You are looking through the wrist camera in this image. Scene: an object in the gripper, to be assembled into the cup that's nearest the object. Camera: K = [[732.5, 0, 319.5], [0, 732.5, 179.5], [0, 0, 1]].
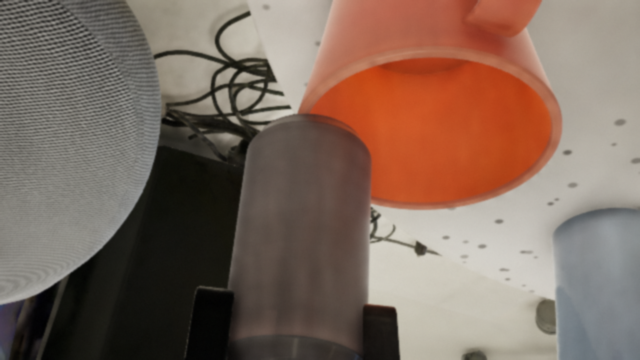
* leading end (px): x=310, y=146
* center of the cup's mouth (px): x=425, y=142
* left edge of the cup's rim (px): x=303, y=140
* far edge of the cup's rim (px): x=416, y=206
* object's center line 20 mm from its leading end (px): x=304, y=223
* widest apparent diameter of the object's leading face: 111 px
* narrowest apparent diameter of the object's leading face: 65 px
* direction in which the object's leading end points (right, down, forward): [0.06, -0.83, 0.55]
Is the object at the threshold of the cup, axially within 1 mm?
yes
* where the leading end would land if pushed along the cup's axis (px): x=310, y=145
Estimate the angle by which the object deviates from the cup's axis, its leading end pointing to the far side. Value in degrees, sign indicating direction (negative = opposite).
0
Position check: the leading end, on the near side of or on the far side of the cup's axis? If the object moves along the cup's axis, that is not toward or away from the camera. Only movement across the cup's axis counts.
far side
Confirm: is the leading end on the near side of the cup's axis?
no
